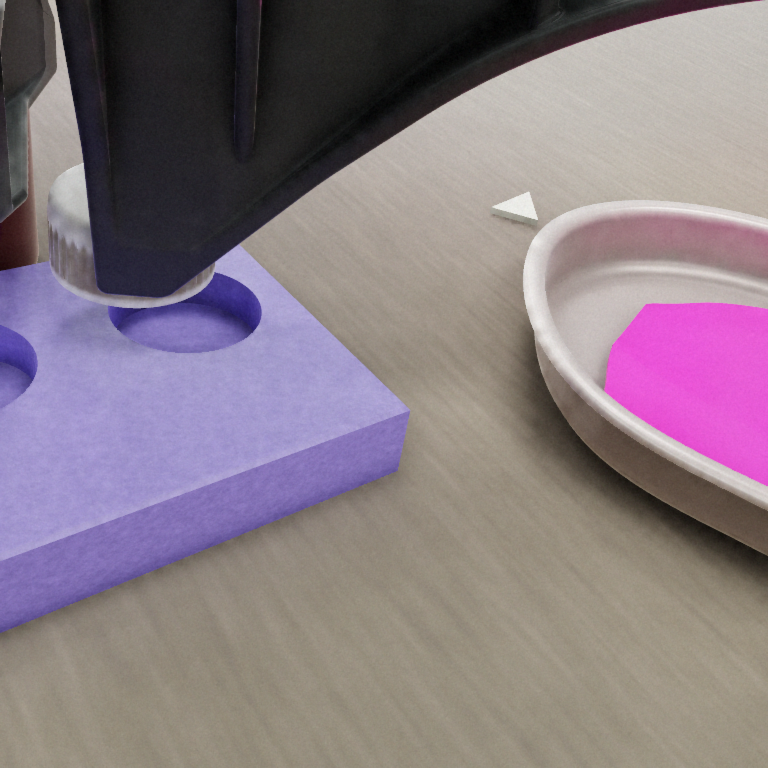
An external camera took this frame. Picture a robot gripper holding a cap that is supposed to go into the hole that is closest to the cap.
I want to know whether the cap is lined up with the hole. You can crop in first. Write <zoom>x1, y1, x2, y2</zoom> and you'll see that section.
<zoom>0, 80, 450, 530</zoom>
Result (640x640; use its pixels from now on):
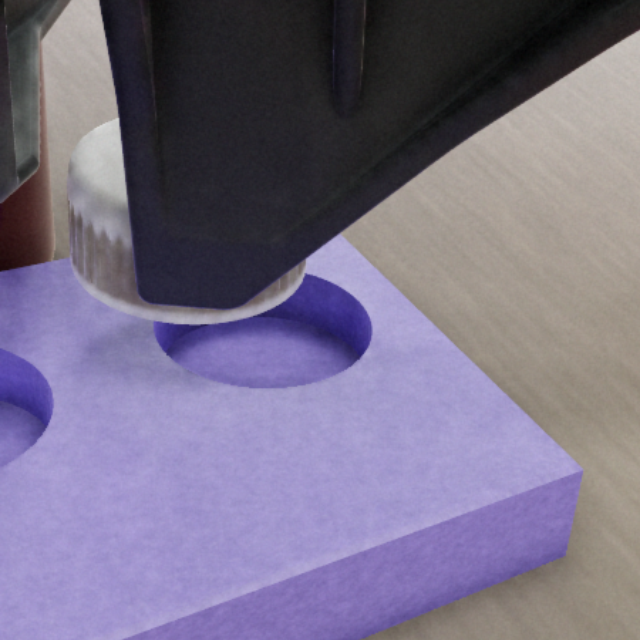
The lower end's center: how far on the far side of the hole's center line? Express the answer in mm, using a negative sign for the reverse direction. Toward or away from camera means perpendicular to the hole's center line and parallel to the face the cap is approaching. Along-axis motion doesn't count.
-5.4
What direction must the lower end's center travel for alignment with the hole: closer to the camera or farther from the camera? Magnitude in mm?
5.4 mm farther
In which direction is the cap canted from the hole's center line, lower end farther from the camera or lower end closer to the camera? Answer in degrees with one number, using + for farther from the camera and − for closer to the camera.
1
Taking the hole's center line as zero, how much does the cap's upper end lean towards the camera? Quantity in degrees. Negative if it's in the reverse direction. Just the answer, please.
1
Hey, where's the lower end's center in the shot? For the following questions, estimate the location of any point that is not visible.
(190, 260)
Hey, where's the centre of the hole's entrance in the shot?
(264, 324)
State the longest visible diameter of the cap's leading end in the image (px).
235
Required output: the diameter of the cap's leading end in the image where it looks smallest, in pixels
122
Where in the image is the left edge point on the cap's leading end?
(70, 256)
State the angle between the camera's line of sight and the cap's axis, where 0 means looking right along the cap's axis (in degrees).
58
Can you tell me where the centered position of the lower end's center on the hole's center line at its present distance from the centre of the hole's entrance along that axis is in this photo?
(265, 242)
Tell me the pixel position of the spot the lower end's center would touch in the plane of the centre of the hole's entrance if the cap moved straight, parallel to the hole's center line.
(193, 344)
